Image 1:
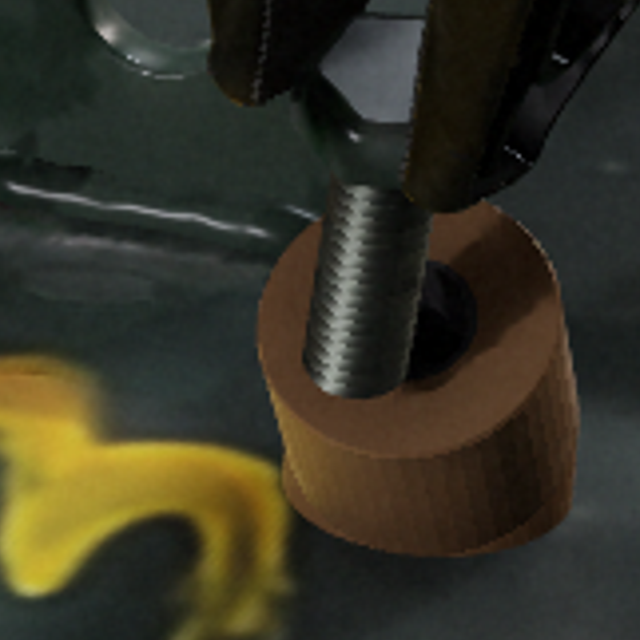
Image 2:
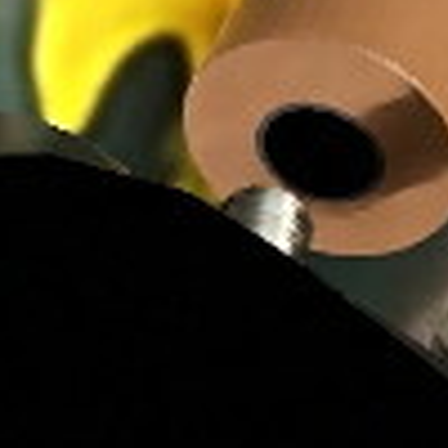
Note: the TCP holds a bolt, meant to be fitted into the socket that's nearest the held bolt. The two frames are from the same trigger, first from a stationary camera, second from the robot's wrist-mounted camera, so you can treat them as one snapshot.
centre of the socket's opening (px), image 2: (319, 154)
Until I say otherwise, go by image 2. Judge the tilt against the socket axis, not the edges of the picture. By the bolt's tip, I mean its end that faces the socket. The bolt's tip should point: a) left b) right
b
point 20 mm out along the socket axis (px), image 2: (249, 314)
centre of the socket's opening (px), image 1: (407, 318)
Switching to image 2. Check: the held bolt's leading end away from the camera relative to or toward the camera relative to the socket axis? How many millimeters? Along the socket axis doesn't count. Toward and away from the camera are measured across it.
away, 7.6 mm
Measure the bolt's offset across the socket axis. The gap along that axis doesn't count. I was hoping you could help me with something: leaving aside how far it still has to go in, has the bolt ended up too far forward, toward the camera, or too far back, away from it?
back
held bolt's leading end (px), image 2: (263, 225)
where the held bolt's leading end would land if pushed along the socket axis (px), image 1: (359, 387)
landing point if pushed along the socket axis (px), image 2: (277, 195)
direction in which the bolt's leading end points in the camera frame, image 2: [0.11, -0.27, 0.96]
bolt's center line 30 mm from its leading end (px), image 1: (394, 120)
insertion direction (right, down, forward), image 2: [0.33, -0.52, 0.79]
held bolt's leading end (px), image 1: (353, 366)
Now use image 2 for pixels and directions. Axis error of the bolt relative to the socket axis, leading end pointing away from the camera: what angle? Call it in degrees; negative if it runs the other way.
+20
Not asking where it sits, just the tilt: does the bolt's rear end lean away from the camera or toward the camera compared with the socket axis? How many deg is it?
toward, 20°
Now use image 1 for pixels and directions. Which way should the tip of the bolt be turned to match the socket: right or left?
Right
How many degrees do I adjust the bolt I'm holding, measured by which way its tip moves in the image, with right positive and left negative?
16°
